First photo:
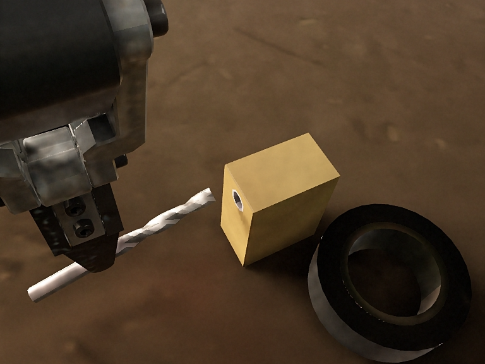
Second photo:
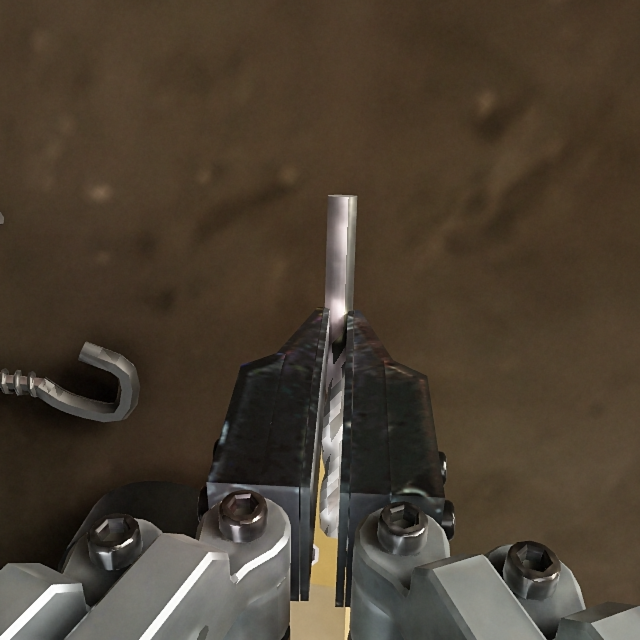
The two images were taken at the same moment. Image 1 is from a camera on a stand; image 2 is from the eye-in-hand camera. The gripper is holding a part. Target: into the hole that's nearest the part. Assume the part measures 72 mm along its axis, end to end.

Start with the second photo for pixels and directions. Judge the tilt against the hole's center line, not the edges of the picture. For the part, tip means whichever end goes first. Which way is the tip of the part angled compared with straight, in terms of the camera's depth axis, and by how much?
Toward the camera, 13°

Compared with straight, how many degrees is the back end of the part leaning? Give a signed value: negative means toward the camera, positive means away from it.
+13°

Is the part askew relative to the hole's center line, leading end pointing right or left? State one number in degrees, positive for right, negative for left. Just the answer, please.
-1
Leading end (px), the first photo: (212, 194)
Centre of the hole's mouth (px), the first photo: (237, 200)
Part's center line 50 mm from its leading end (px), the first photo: (89, 263)
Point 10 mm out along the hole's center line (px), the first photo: (212, 210)
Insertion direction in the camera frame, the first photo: [0.88, -0.35, 0.30]
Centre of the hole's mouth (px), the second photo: (299, 553)
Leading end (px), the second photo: (331, 531)
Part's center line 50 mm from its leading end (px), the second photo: (338, 307)
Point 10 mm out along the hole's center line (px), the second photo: (299, 520)
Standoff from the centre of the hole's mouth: 6.9 mm
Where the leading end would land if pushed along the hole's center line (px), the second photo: (330, 554)
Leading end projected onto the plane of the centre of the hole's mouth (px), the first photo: (229, 187)

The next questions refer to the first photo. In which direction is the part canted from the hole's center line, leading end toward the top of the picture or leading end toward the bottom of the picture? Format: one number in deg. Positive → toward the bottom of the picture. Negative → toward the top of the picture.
-7

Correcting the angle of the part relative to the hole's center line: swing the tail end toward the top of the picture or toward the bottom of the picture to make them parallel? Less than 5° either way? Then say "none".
Up

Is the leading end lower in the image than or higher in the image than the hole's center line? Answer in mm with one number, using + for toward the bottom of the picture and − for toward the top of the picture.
-5.5

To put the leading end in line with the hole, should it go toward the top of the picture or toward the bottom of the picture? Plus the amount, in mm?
Down, 5.5 mm

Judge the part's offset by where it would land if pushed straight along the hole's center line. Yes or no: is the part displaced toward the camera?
No

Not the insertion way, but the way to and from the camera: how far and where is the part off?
4.2 mm too far from the camera
